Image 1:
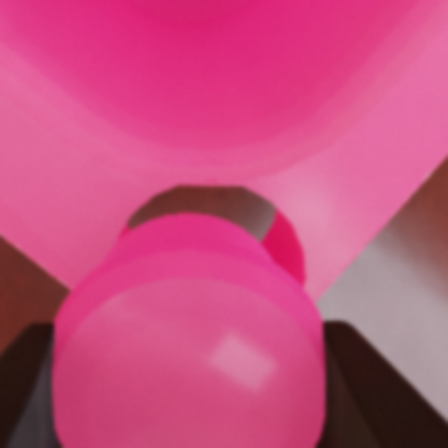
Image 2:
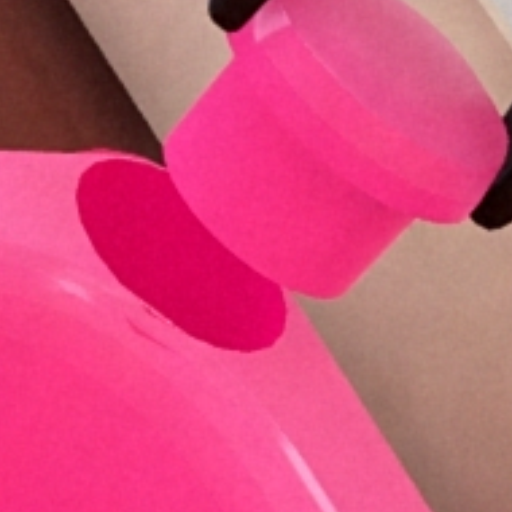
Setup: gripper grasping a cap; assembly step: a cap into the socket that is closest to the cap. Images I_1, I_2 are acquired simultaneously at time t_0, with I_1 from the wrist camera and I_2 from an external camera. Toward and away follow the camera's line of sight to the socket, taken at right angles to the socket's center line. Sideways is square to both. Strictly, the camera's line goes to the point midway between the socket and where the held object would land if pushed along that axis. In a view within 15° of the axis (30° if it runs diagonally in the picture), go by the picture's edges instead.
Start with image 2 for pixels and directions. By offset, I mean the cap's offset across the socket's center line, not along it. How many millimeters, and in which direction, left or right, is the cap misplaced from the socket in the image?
2.7 mm, right
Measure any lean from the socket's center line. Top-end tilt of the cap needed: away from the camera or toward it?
The top end needs tilting 6.3° toward the camera.
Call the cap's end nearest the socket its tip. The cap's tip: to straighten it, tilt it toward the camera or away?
Away, by 6.3°.
